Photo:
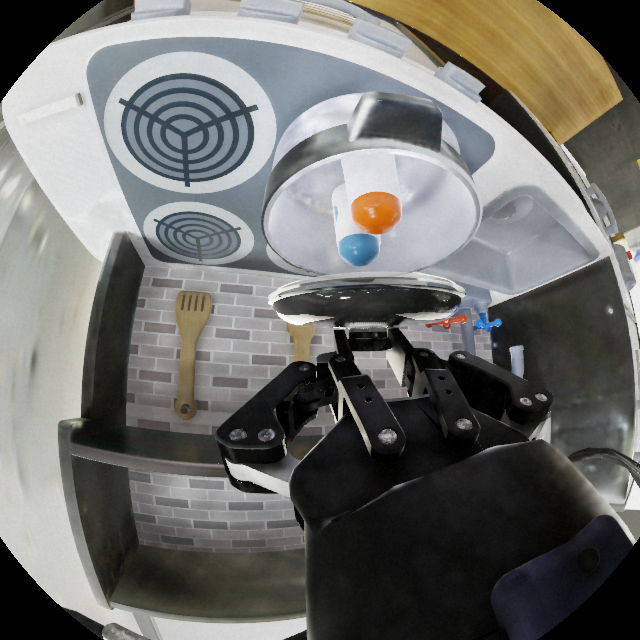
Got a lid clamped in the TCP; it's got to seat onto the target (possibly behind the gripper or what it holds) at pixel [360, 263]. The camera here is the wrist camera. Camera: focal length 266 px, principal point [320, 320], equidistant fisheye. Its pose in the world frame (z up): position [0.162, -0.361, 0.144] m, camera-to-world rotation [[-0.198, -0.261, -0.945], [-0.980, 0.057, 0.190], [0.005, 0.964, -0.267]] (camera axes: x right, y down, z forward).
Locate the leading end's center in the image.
[366, 294]

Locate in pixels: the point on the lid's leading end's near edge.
[365, 271]

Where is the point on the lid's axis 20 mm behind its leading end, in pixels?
[367, 326]

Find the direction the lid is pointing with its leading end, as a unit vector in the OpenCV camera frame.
[-0.01, -1.00, 0.08]

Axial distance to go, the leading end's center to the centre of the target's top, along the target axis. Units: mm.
21.4 mm

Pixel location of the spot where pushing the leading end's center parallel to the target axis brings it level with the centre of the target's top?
[364, 264]

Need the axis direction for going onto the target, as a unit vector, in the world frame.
[0.00, 0.00, -1.00]

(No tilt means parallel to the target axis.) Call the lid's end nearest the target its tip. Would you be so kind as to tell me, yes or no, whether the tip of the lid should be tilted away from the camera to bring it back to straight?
Yes

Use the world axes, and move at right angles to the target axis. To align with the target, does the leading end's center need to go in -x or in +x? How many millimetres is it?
1.9 mm +x

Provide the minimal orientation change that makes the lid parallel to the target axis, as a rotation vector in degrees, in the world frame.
[2, 11, 0]

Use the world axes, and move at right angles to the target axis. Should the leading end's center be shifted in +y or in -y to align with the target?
+y

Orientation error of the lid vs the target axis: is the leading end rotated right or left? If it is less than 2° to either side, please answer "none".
none
